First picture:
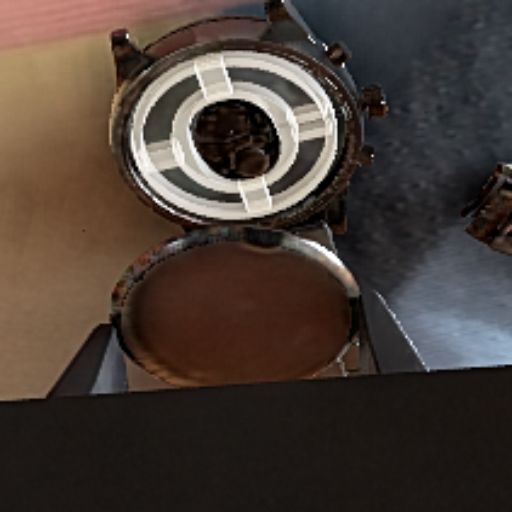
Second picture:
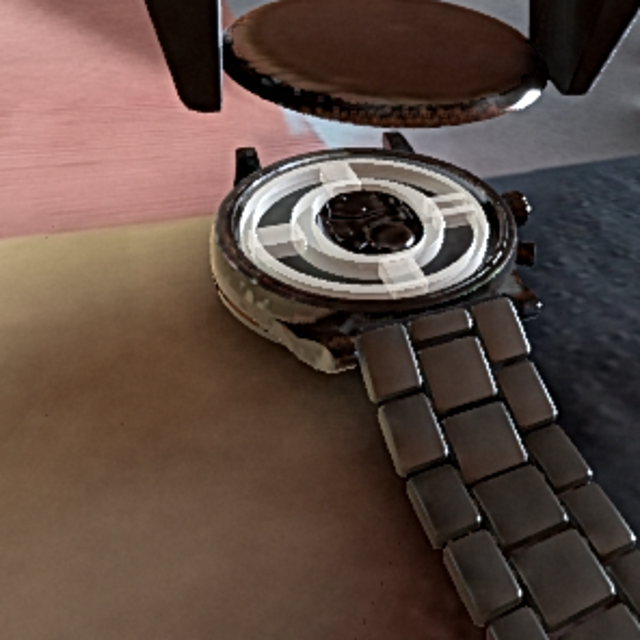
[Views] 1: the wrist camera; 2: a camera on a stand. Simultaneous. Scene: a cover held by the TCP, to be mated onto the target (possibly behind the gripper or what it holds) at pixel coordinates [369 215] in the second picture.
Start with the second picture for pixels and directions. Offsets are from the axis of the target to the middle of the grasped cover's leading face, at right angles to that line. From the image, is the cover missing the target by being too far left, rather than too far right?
No
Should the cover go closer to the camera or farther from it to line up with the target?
Farther
